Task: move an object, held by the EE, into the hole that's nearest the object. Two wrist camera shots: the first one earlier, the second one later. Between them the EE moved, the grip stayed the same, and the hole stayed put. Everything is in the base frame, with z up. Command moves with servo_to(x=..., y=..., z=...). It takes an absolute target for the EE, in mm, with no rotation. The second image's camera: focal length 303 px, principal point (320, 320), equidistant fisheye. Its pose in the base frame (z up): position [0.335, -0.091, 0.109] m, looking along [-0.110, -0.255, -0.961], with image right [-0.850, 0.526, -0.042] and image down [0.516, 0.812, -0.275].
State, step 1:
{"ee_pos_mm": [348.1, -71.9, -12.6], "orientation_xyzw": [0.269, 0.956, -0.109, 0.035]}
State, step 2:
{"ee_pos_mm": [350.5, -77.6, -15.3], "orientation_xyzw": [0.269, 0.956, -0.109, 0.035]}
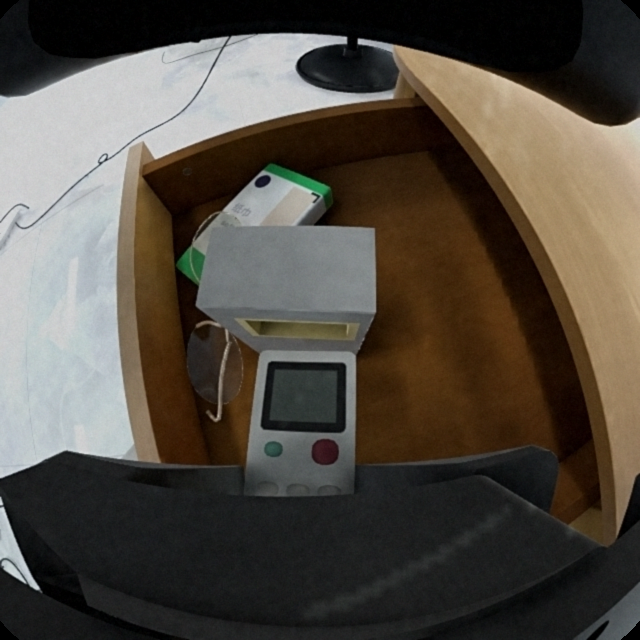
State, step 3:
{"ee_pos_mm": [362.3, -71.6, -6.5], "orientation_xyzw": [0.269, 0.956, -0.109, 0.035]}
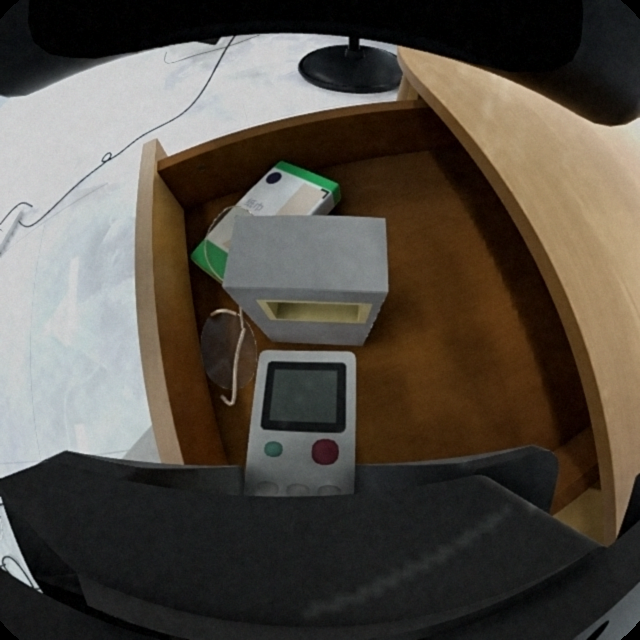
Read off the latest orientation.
[0.269, 0.956, -0.109, 0.035]
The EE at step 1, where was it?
[348.1, -71.9, -12.6]
